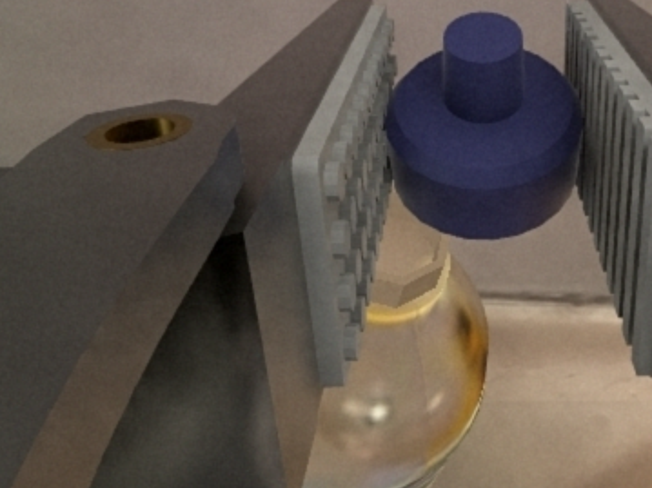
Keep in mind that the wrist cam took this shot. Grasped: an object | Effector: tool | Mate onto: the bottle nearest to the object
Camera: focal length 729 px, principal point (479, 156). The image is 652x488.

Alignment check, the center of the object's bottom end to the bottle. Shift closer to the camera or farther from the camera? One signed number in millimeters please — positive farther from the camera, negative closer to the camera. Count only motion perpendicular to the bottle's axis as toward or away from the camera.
1.4
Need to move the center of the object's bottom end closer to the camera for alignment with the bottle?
No
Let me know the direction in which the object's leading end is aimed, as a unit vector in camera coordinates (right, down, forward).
[0.01, 0.66, 0.75]
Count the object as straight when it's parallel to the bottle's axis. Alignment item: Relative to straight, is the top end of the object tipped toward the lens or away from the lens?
The top end is tipped 4° toward the lens.
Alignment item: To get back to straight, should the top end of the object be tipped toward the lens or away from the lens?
The top end should be tipped 4° away from the lens.
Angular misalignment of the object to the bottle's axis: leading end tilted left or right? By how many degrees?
15 degrees right
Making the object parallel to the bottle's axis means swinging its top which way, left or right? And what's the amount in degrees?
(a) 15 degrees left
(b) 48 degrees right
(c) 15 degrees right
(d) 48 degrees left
c
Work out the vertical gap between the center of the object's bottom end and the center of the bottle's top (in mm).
22.8
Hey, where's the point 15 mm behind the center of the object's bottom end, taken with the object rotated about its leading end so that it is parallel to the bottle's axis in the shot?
(516, 84)
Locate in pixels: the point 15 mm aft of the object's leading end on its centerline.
(483, 82)
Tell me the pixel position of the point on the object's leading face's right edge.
(576, 179)
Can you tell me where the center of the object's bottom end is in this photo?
(484, 164)
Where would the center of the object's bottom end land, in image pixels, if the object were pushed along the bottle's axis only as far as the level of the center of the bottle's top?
(446, 257)
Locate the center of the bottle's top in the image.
(392, 231)
